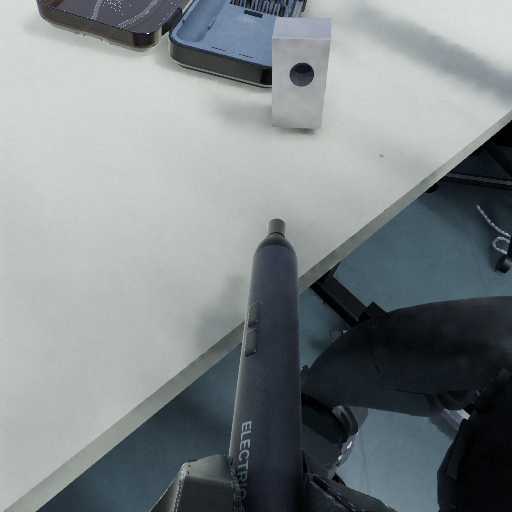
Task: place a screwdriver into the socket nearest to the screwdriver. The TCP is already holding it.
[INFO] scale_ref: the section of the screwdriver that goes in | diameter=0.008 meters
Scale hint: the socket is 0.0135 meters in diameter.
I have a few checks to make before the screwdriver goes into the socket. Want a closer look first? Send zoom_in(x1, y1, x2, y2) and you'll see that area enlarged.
zoom_in(160, 0, 450, 290)
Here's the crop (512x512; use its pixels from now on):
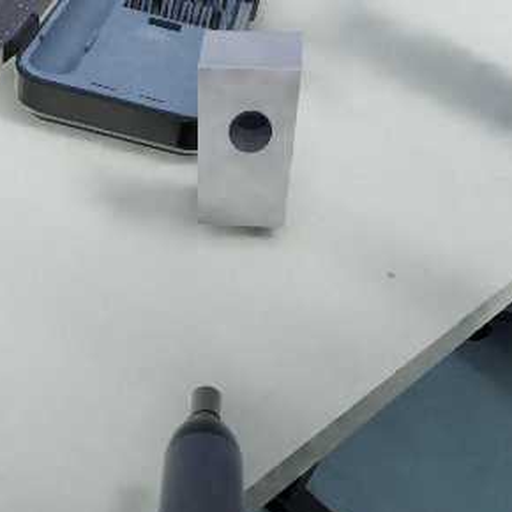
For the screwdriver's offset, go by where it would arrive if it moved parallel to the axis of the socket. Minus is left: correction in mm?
4.6 mm
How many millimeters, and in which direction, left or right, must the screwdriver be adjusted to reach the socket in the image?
4.6 mm, right
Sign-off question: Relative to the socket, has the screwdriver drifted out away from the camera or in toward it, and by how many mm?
Out away from the camera, 7.7 mm
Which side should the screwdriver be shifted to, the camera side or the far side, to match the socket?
The camera side, 7.7 mm.
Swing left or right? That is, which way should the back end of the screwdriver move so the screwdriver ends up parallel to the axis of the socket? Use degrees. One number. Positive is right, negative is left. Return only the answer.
-2
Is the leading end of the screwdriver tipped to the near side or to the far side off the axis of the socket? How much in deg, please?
15° to the far side
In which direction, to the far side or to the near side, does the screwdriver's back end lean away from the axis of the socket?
near side
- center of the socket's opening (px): (250, 132)
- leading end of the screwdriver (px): (206, 398)
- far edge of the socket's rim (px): (248, 153)
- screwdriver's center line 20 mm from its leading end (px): (203, 451)
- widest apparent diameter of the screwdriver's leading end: 33 px
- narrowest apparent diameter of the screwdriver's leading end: 28 px
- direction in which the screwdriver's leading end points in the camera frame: [0.07, -0.60, 0.80]
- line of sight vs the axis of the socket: 28°
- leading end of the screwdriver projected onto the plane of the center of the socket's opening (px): (233, 154)
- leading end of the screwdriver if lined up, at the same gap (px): (228, 376)
